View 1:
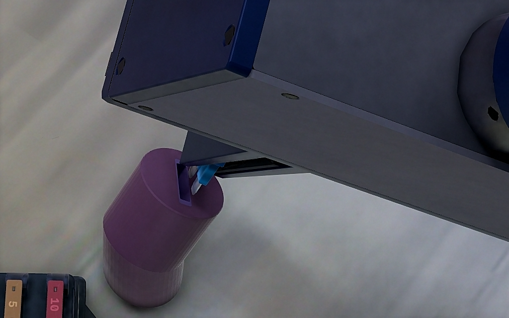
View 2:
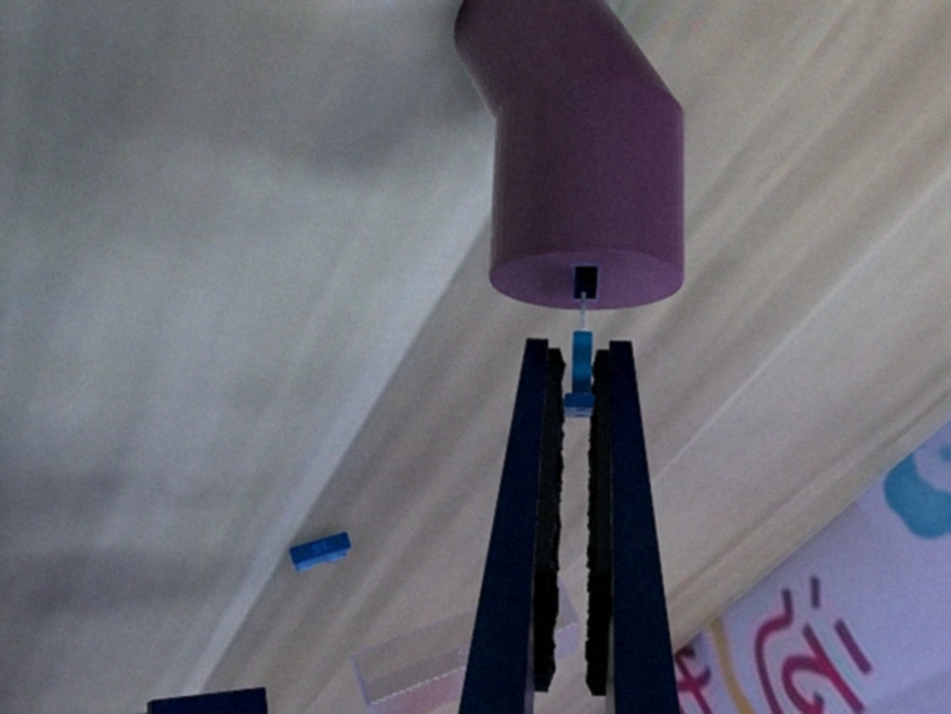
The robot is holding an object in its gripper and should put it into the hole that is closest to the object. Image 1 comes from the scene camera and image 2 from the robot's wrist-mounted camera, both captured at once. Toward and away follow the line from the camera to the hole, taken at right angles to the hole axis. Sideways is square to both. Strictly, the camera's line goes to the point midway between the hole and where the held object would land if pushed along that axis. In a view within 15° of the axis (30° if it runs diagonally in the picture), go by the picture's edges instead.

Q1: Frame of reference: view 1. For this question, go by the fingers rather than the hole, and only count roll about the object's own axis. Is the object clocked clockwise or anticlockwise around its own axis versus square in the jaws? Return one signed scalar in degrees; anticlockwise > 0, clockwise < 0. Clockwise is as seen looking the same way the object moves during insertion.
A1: 0
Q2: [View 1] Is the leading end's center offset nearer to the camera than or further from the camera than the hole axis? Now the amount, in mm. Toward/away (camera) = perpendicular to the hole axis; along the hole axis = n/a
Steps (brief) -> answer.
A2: View 1: leading end at (190,183), hole at (183,182)
View 2: leading end at (583,300), hole at (585,283)
Let g be the gap along the axis, d the offset away from view 1's camera, and s the offset to the right in view 1
s ≈ 2.4 mm
In view 1 it looks 1.2 mm out along the axis: 0.81 g + 0.59 d = 1.2
In view 2 it looks -0.3 mm across the axis (right is positive): -0.47 d - 0.88 s = -0.3
Solving: g = 4.3 mm, d = -3.9 mm
Answer: 3.9 mm nearer
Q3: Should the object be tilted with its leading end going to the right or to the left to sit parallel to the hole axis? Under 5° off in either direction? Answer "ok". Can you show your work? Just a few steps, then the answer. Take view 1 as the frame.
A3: Leading end at (190,183)
10 mm back along its center line: (204,162)
If it were straight, that would be at (204,164)
The difference has a component of 1.3 px to the left
At about 2.87 px/mm, that's 1.3 / 2.87 = 0.5 mm
Its rear end leans asin(0.5 / 10) = 3° that way, so its leading end points to the right
Answer: ok
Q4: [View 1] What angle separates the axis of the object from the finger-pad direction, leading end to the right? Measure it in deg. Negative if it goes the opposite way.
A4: 0
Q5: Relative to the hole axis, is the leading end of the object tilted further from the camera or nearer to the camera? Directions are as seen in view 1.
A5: Nearer
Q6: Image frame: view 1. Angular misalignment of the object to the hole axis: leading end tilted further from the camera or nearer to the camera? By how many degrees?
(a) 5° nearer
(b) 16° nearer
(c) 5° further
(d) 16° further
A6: a
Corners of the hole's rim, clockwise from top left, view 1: (176,162), (186,166), (190,202), (180,198)
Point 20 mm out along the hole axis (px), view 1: (210,144)
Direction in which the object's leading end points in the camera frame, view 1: [-0.48, 0.73, 0.49]
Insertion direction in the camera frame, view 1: [-0.49, 0.67, 0.56]
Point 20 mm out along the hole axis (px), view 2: (582,397)
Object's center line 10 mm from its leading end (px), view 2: (581,359)
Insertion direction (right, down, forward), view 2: [0.05, -0.97, 0.23]
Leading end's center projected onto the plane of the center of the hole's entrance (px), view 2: (583,275)
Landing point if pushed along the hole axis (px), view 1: (184,191)
